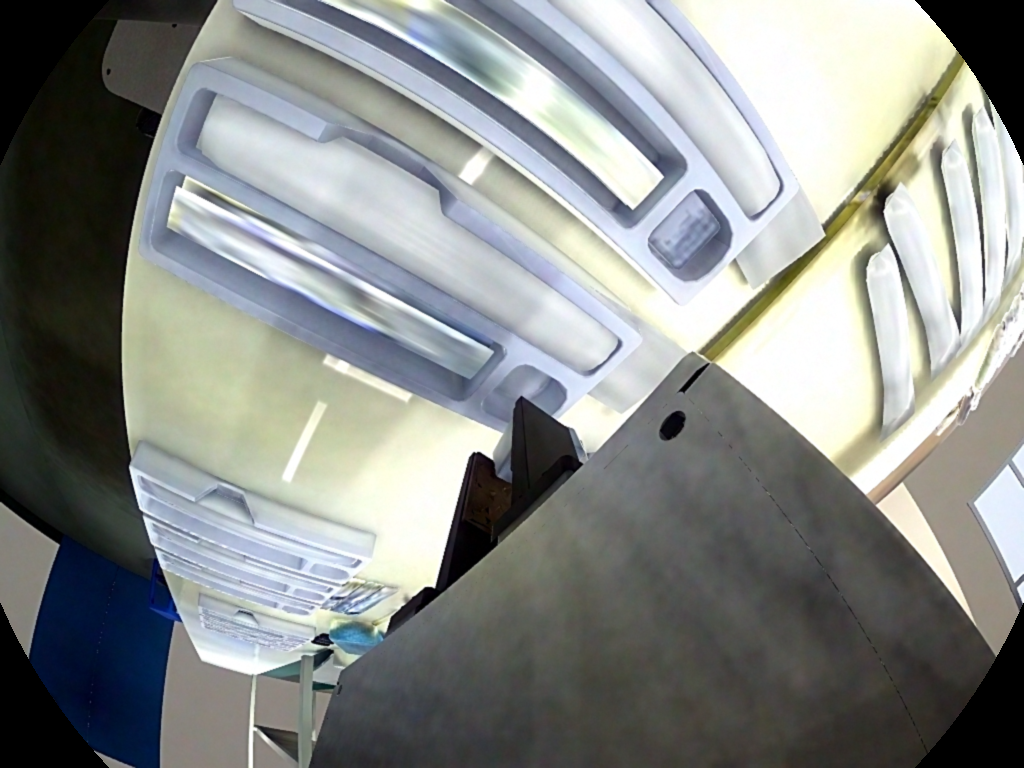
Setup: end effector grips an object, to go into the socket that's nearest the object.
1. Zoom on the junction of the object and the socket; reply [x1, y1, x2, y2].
[410, 340, 580, 510]
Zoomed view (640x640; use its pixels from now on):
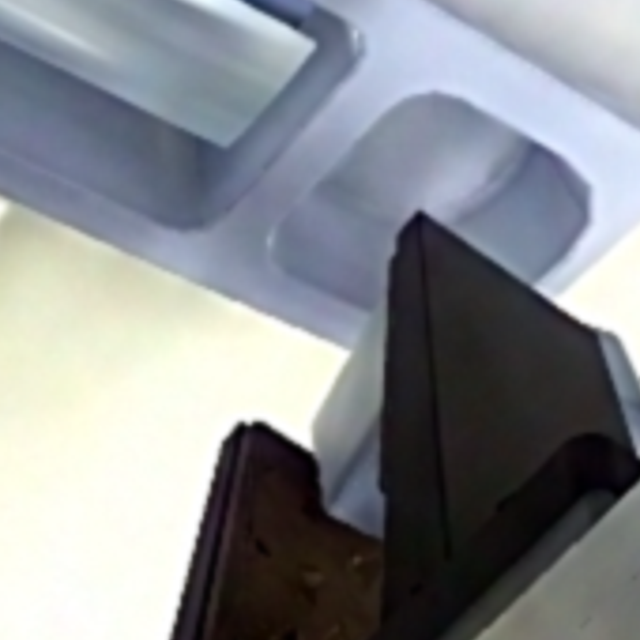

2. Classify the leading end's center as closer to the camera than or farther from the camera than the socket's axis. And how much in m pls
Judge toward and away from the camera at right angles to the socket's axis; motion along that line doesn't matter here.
0.003 m closer

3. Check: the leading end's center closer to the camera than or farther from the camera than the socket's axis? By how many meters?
0.003 m closer

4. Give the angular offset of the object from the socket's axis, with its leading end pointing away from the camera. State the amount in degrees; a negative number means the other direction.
11

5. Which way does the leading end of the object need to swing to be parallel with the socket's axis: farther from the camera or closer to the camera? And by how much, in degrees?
11° closer

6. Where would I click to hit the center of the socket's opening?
(432,225)

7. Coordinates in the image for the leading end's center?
(464,382)

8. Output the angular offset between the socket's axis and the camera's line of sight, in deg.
45

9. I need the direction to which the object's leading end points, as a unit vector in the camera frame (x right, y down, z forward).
[-0.14, -0.49, 0.86]

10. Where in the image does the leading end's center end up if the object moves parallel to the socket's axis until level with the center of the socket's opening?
(426,210)
